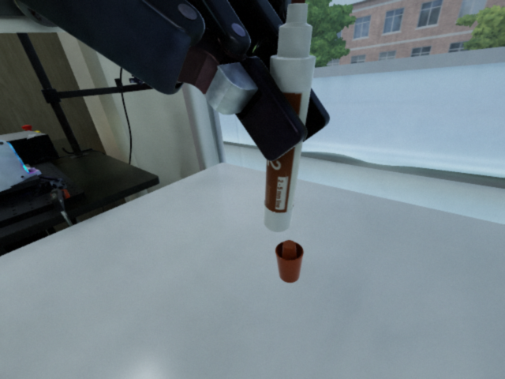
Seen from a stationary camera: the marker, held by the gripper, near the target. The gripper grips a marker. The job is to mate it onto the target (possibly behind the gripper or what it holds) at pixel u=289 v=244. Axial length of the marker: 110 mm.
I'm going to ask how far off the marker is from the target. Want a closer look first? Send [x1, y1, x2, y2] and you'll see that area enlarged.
[230, 170, 340, 280]
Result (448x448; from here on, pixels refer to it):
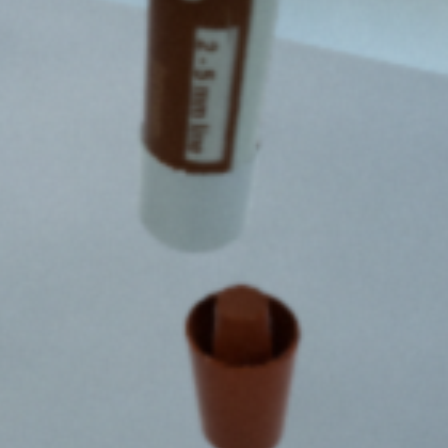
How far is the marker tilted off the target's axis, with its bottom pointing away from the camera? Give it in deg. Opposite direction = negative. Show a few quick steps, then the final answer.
If it were straight, the marker would be seen about 54° from end-on
It's seen about 44° from end-on
Its upper end leans 54 - 44 = 10° toward the camera, so its bottom points away from the camera
=> +10
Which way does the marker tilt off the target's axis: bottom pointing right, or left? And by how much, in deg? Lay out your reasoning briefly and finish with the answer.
Bottom at (192, 213)
30 mm back along its center line: (205, 61)
If it were straight, that would be at (185, 41)
The difference has a component of 20.0 px right
At about 7.19 px/mm, that's 20.0 / 7.19 = 2.8 mm
Its upper end leans asin(2.8 / 30) = 5° that way, so its bottom points left
=> Left, 5°
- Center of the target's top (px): (241, 301)
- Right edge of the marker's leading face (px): (249, 216)
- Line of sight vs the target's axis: 48°
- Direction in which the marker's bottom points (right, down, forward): [0.01, 0.79, 0.61]
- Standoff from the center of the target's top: 15.8 mm
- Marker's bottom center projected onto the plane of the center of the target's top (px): (195, 290)
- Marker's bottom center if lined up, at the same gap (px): (241, 222)
